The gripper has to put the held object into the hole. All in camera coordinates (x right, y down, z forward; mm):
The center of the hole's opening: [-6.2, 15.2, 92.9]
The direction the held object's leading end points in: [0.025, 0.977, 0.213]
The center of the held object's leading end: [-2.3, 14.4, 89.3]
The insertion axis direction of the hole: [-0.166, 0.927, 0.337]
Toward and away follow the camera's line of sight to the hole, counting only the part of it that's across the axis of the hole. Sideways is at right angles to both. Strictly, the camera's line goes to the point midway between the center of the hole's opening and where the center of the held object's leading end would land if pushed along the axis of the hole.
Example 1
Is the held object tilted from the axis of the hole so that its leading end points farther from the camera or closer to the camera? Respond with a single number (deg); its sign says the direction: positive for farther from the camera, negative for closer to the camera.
-7
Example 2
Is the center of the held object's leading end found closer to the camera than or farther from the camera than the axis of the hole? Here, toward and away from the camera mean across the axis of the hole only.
closer
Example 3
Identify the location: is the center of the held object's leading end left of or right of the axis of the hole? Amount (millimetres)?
right, 3.7 mm
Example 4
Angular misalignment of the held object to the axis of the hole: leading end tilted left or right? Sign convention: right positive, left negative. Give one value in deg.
+11
